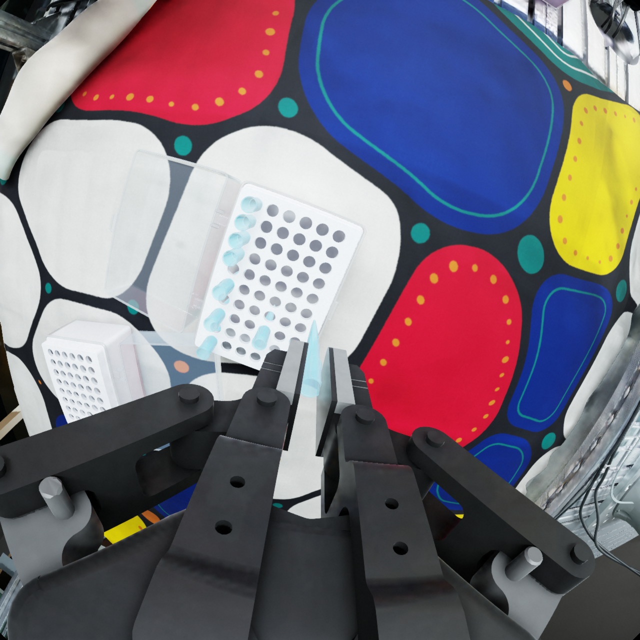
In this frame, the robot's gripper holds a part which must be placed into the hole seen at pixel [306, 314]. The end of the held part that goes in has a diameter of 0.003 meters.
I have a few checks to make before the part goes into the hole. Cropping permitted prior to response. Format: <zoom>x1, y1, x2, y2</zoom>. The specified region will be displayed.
<zoom>260, 270, 360, 370</zoom>
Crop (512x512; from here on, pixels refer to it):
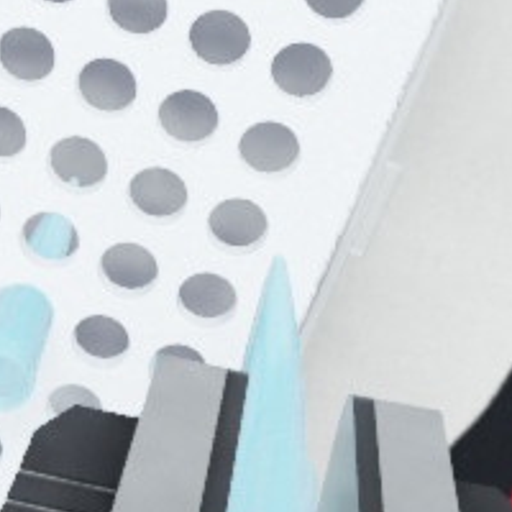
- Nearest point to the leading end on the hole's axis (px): (231, 274)
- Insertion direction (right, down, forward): [0.00, -0.35, 0.94]
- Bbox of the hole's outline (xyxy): [206, 199, 267, 256]
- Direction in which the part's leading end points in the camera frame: [0.01, -0.35, 0.94]
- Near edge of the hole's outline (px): (239, 198)
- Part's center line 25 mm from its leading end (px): (273, 349)
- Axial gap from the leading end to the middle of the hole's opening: 16.0 mm
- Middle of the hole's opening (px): (236, 228)

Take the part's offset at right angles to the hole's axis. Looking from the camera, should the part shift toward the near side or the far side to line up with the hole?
Far side
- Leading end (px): (278, 260)

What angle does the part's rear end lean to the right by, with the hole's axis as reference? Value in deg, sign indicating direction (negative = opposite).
-1
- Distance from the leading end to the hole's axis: 5.7 mm
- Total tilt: 1 degree
